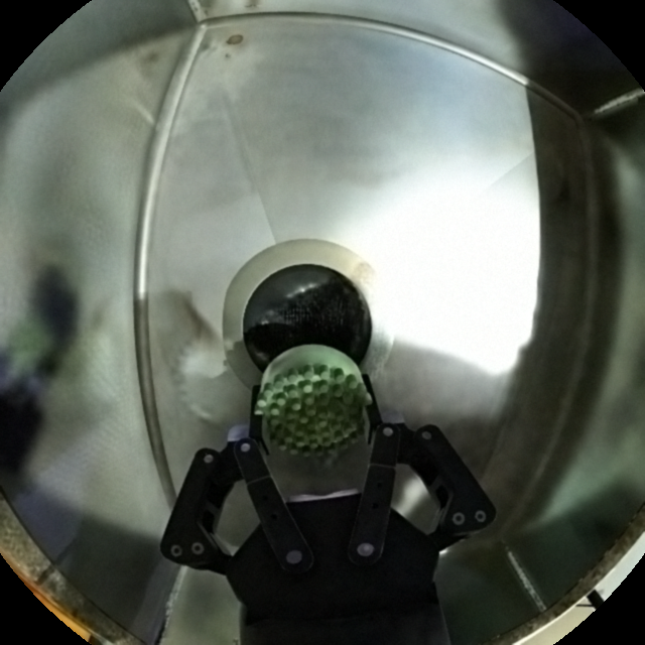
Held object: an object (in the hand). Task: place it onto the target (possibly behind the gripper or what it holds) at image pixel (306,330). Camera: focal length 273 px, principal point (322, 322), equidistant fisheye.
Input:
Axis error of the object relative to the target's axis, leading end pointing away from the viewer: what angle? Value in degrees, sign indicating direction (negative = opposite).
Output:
-14
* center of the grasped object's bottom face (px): (311, 384)
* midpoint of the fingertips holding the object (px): (311, 385)

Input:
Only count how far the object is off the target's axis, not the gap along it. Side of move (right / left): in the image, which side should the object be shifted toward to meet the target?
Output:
Left
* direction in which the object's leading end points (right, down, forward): [-0.07, -0.41, 0.91]
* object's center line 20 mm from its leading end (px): (313, 405)
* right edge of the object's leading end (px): (358, 383)

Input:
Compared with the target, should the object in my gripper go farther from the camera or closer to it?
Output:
It should go closer to the camera.
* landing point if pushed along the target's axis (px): (311, 377)
